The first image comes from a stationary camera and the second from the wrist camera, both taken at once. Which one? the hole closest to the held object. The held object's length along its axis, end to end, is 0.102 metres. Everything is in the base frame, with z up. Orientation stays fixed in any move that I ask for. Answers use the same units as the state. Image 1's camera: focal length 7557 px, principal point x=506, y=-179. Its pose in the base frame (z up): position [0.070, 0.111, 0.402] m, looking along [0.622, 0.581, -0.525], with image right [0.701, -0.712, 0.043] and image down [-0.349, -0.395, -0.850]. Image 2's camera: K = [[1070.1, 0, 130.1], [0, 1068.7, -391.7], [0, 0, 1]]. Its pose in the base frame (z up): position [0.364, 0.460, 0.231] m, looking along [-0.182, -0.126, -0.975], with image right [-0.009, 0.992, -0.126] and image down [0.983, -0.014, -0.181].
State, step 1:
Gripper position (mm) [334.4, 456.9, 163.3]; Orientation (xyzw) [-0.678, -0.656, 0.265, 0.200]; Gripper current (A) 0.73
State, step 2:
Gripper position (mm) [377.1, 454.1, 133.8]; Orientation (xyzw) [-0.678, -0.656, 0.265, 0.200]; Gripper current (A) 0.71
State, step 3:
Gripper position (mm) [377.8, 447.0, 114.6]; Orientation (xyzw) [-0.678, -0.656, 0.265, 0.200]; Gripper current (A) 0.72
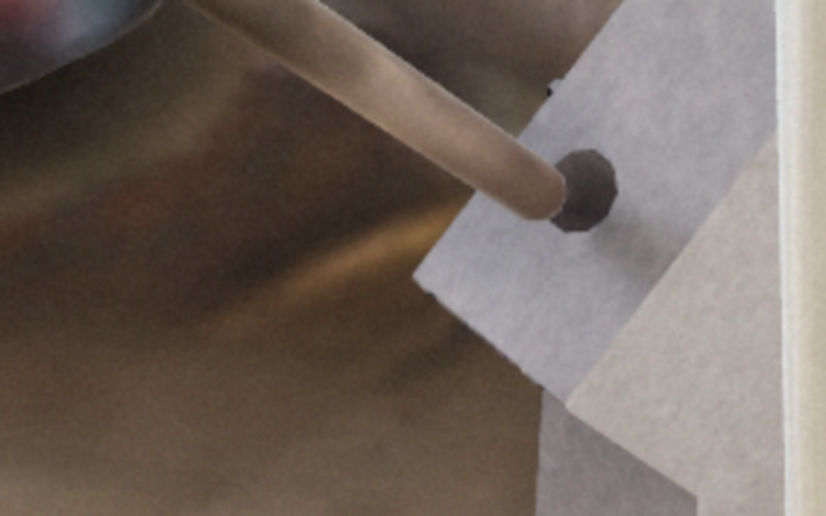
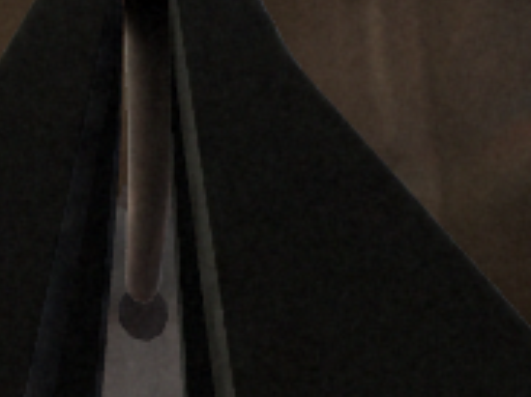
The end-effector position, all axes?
[377.8, 447.0, 114.6]
